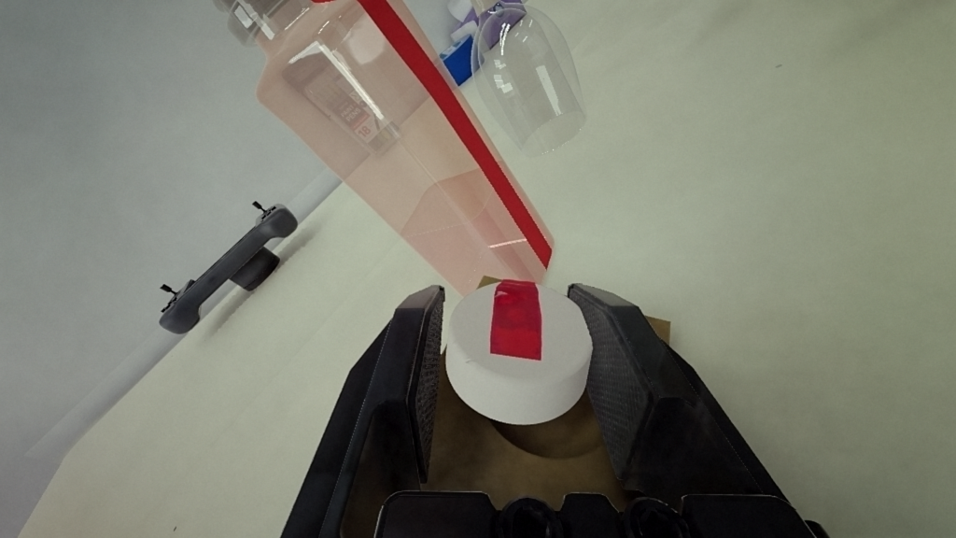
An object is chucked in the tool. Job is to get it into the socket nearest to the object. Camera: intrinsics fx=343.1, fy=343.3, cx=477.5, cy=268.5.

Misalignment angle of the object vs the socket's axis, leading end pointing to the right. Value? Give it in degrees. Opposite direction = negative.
-4
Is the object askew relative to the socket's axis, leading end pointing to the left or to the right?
left
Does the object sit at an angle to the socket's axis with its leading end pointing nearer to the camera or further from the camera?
nearer
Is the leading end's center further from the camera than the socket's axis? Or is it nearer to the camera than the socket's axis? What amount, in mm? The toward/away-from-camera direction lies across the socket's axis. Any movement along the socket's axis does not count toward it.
3.0 mm further
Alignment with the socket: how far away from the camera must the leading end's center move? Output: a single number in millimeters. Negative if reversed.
-3.0
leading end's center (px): [516, 358]
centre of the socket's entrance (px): [549, 379]
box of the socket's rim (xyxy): [477, 320, 625, 458]
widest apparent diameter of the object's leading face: 142 px
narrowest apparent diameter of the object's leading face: 111 px
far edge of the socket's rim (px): [550, 319]
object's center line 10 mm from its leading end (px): [518, 334]
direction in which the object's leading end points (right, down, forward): [-0.01, 0.81, 0.58]
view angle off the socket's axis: 26°
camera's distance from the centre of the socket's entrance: 10.6 cm
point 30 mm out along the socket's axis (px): [557, 318]
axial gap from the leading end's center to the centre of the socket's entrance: 4.4 mm
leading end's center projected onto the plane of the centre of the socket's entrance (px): [516, 366]
